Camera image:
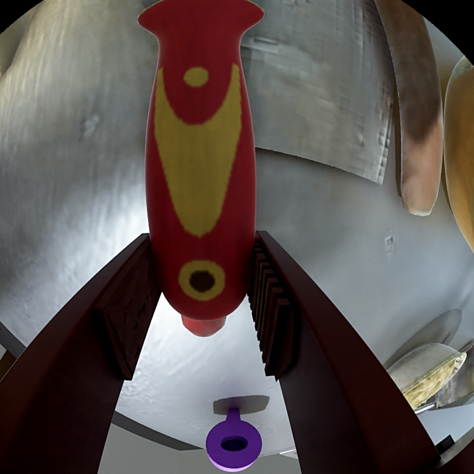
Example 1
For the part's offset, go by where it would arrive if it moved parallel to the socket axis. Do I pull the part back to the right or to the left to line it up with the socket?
right
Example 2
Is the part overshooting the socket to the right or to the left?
left
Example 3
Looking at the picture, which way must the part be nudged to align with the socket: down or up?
Up
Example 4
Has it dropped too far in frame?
Yes
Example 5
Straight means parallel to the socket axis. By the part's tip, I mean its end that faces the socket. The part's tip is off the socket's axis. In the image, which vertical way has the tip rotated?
Down
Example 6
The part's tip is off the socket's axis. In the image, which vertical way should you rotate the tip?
Up
